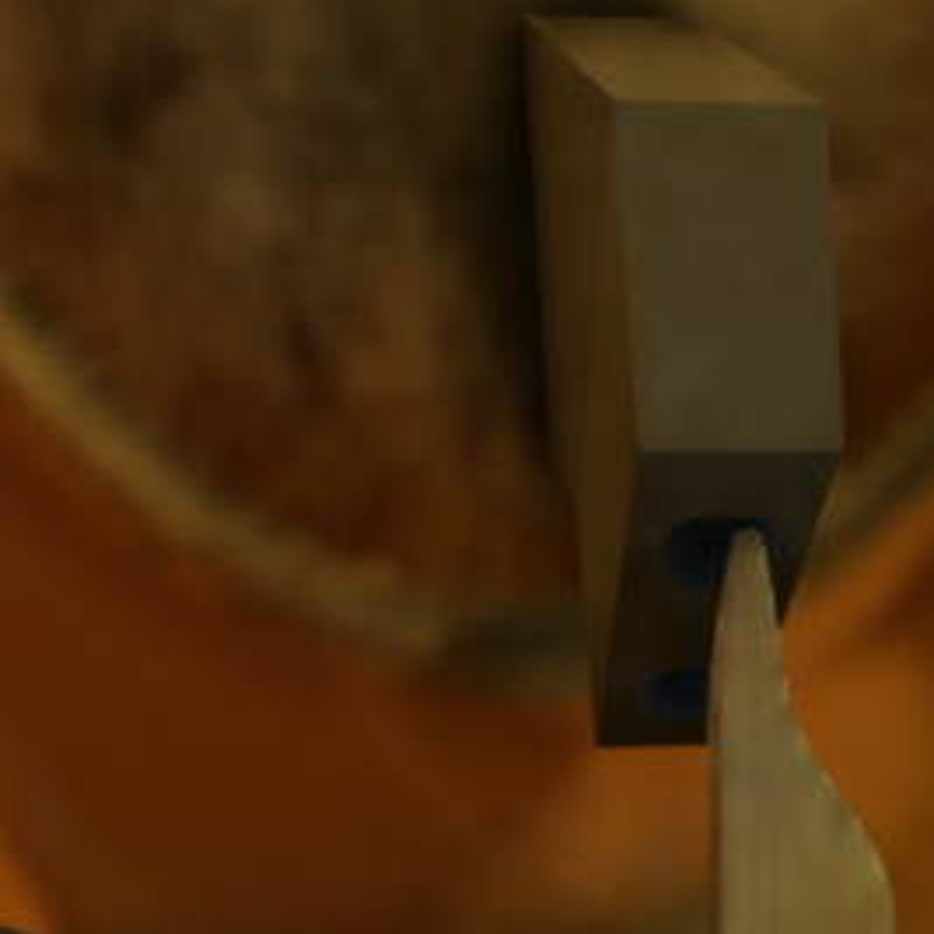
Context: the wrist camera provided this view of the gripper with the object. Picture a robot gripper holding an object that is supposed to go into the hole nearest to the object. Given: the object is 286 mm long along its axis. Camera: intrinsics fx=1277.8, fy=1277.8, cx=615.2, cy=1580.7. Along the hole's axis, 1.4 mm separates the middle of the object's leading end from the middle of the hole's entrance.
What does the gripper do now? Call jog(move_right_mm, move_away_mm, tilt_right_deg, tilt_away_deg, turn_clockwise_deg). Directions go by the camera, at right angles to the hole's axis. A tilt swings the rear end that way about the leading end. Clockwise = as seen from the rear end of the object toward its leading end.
jog(-3.6, 3.5, 3, 5, 0)
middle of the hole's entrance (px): [717, 554]
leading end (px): [746, 540]
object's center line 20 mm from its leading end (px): [747, 708]
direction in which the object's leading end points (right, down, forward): [-0.01, -1.00, -0.01]
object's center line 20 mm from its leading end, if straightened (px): [756, 715]
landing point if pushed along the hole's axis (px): [745, 528]
